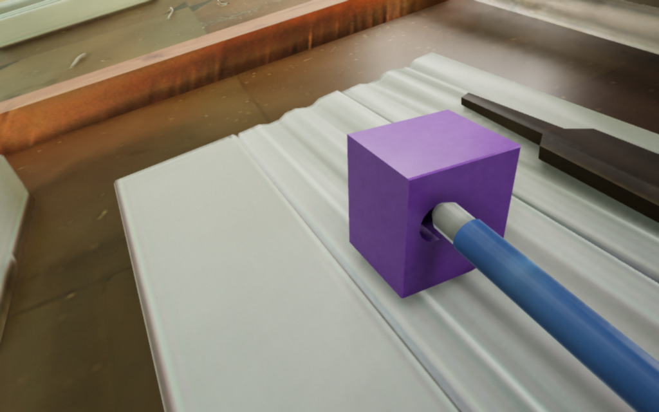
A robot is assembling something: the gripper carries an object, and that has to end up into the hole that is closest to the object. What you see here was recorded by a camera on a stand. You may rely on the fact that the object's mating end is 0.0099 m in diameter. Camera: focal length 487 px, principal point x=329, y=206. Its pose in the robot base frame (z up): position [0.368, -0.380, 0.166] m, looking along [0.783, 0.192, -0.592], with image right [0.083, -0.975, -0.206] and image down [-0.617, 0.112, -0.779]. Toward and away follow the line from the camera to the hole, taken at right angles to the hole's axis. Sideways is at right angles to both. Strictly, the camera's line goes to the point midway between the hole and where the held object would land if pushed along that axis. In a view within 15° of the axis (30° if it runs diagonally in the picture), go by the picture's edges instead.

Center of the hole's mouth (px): x=438, y=223
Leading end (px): x=439, y=210
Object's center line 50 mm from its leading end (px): x=592, y=340
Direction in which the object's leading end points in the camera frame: [-0.47, -0.53, 0.70]
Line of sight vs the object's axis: 54.7°
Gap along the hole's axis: 2.1 mm
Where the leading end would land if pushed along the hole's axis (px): x=434, y=206
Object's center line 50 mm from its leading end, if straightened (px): x=594, y=327

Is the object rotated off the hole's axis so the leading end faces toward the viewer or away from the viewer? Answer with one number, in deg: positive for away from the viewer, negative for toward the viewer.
-4.8

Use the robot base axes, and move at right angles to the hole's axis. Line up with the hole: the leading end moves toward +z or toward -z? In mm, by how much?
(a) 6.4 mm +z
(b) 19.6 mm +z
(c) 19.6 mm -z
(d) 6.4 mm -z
d

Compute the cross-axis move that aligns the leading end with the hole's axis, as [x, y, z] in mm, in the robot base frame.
[0.3, -0.5, -6.4]

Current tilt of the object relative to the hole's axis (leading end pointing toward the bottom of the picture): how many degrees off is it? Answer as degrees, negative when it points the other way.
-2.5

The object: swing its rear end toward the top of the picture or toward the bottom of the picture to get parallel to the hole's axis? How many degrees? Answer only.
Up, 2.5°

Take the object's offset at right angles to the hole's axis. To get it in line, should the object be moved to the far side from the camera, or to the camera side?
To the far side from the camera, 5.6 mm.

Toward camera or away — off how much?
5.6 mm toward the camera.
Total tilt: 5.4°
